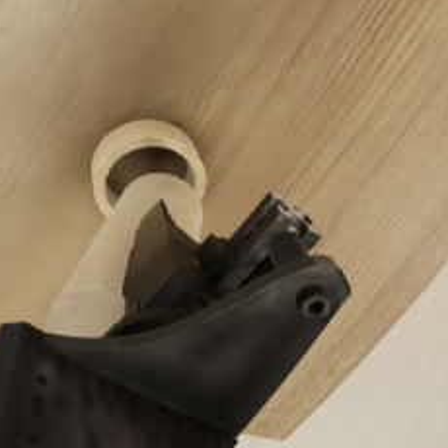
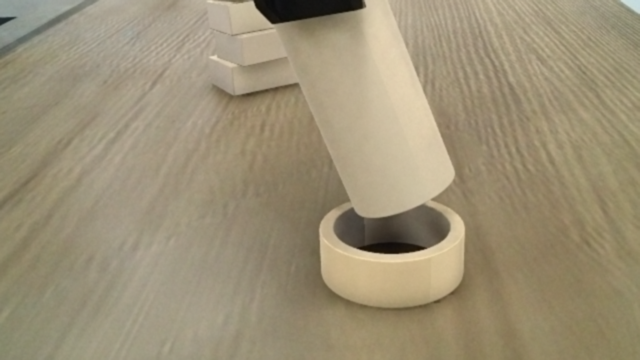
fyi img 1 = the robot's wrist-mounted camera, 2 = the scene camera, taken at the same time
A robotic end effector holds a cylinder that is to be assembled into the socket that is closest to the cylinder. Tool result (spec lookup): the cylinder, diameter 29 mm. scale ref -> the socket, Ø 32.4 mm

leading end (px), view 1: (160, 212)
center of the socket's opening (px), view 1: (150, 186)
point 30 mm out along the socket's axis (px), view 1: (163, 233)
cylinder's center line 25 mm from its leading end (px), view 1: (150, 238)
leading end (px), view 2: (404, 191)
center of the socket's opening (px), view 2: (391, 224)
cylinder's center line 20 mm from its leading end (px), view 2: (377, 125)
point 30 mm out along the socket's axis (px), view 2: (390, 124)
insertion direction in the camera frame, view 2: [0.05, 0.91, 0.40]
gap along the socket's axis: 1.2 cm
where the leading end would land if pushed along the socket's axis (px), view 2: (404, 228)
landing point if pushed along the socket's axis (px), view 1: (155, 195)
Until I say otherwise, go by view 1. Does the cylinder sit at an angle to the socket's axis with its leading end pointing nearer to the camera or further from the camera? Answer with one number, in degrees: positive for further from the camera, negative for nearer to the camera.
17
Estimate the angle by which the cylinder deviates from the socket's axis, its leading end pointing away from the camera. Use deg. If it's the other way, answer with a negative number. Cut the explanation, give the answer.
17
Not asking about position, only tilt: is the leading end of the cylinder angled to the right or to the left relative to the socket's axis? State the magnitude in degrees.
12 degrees right
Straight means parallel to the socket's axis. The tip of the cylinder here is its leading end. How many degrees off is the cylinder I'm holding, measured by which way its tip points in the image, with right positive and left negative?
12°
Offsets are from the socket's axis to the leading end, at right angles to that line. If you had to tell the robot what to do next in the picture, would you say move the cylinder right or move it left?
I'd say move it left.
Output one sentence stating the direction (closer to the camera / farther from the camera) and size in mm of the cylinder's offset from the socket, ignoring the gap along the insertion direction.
The cylinder is 4 mm farther from the camera.
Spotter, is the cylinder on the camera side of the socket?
No
